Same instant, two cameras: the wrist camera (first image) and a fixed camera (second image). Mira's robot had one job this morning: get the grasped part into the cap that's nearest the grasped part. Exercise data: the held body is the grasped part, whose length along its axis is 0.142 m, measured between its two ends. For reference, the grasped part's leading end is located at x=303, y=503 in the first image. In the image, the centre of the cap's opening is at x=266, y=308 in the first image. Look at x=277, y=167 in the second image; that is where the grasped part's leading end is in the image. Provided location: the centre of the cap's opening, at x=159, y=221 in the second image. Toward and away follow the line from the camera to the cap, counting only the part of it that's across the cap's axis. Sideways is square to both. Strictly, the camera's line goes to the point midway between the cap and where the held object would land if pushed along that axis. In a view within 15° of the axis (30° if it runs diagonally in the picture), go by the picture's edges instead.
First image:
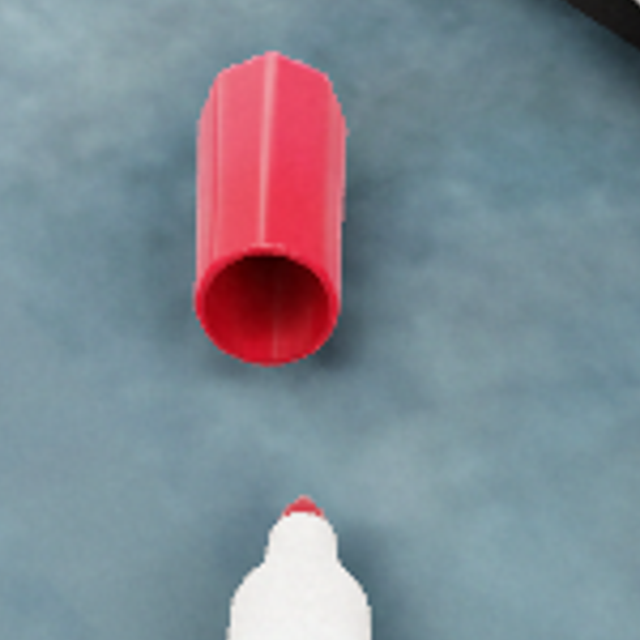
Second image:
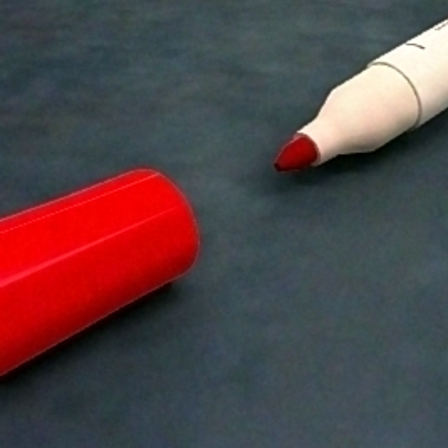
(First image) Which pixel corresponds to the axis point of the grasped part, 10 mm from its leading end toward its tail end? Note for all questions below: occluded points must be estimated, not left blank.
x=301, y=566

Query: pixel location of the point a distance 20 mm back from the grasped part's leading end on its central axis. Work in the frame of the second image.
x=367, y=112

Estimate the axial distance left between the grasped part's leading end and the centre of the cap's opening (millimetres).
24.4

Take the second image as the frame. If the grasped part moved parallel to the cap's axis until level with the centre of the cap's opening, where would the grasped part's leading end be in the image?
x=138, y=230

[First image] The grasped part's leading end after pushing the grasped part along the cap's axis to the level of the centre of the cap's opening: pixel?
x=305, y=335

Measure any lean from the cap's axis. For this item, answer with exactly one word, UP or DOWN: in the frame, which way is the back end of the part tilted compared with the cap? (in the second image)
UP

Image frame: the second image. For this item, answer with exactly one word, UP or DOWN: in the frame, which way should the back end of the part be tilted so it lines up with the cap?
DOWN

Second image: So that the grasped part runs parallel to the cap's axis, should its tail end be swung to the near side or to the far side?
far side

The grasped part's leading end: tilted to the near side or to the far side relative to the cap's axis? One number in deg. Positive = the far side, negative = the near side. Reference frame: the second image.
+6.6

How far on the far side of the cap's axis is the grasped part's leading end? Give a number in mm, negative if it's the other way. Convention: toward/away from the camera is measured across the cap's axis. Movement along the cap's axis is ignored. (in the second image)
+5.4

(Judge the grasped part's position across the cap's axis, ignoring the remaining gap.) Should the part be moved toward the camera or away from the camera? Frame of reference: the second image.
toward the camera

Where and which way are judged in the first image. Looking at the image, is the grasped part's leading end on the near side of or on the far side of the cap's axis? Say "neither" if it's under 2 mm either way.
far side
